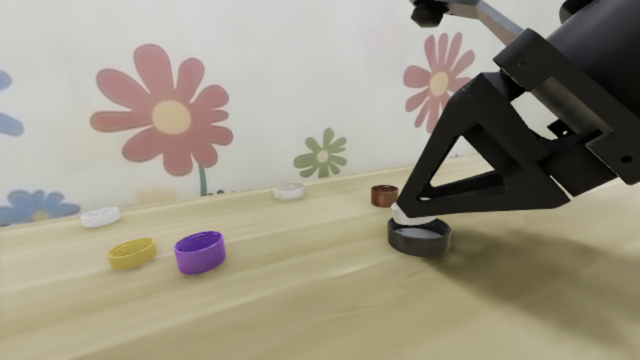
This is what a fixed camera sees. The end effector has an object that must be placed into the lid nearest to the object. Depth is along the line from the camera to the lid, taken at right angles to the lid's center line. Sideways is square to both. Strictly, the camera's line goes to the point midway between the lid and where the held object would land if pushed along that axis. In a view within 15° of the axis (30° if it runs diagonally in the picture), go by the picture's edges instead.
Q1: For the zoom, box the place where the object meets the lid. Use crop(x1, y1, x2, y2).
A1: crop(350, 170, 460, 280)
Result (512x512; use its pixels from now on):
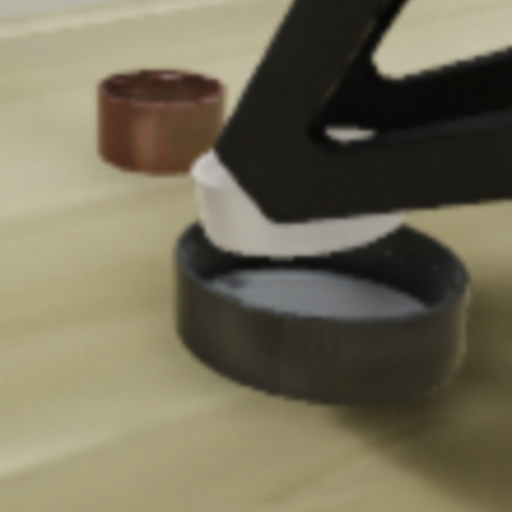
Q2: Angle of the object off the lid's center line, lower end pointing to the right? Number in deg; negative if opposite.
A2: 11
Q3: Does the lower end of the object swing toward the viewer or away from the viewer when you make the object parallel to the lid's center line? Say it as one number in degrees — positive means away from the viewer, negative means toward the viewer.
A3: 2
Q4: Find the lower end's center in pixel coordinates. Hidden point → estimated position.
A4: (302, 222)
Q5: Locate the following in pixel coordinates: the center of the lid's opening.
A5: (315, 256)
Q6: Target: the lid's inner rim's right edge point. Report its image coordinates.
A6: (460, 270)
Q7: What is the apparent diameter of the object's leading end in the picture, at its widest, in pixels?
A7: 203
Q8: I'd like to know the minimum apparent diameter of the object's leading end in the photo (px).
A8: 67
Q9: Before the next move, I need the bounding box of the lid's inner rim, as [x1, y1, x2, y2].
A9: [181, 206, 459, 318]
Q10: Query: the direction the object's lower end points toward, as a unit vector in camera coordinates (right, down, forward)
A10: [0.23, 0.96, 0.14]
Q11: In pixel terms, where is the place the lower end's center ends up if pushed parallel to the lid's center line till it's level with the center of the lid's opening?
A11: (301, 253)
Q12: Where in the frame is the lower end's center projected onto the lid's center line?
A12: (316, 224)
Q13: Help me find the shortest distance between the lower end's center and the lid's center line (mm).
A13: 2.1
